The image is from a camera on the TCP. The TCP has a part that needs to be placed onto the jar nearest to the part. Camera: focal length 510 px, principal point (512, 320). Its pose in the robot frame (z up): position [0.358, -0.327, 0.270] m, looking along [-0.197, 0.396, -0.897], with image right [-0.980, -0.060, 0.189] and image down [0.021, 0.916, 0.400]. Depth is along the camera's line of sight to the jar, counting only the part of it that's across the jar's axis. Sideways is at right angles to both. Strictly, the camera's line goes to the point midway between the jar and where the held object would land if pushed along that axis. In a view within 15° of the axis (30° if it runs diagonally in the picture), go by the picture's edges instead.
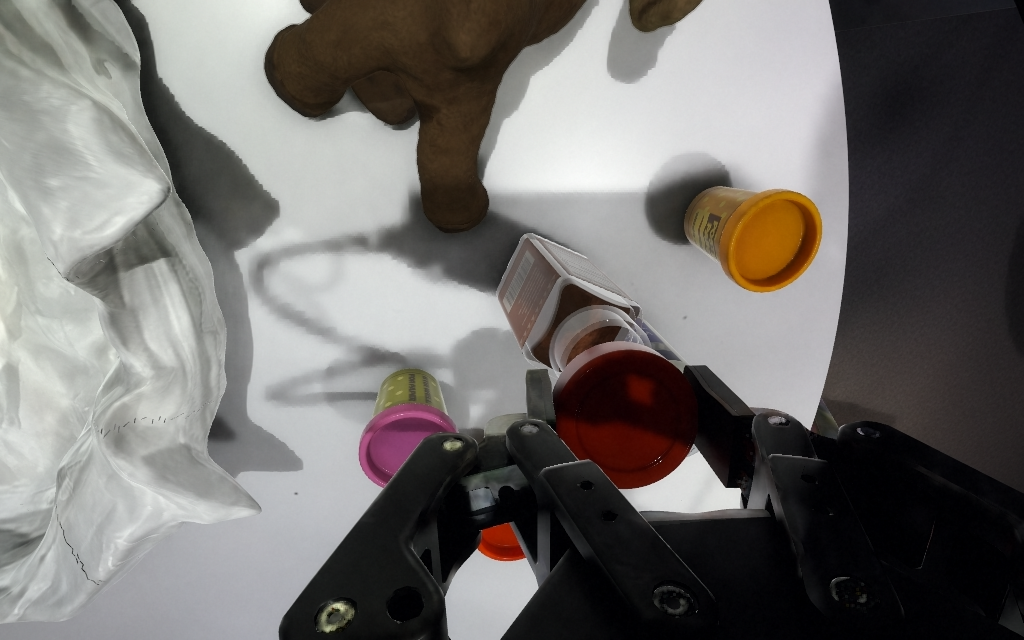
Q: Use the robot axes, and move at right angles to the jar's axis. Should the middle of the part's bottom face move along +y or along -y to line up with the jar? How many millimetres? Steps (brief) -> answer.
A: Move right ≈ 5.6 mm, along [-0.79, -0.61, 0.00]
Move farther from the camera ≈ 6.8 mm, along [-0.61, 0.79, 0.00]
y: 5.6 × -0.61 + 6.8 × 0.79 = 2.0 mm
Answer: 2.0 mm +y

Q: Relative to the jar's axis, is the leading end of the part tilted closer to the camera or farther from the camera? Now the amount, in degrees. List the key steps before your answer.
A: If it were straight, the part would be seen about 40° from end-on
It's seen about 22° from end-on
Its rear end leans 40 - 22 = 18° closer to the camera, so its leading end points farther from the camera
Answer: 18 deg farther

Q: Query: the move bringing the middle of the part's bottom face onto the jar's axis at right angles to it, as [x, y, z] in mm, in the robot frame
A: [-8.6, 2.0, 0.0]

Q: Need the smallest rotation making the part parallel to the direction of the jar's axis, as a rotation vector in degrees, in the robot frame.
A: [-15, -11, 0]

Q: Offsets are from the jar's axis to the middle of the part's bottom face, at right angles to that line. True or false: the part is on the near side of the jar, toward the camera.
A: True

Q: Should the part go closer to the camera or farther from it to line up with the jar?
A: Farther

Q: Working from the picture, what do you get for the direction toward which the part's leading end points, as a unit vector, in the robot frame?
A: [-0.19, 0.26, -0.95]
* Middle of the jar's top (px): (606, 364)
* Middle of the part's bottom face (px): (617, 407)
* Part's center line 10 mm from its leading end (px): (624, 417)

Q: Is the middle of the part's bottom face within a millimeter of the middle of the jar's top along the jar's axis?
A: No
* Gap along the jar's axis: 32.3 mm
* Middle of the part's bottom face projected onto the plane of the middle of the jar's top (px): (586, 361)
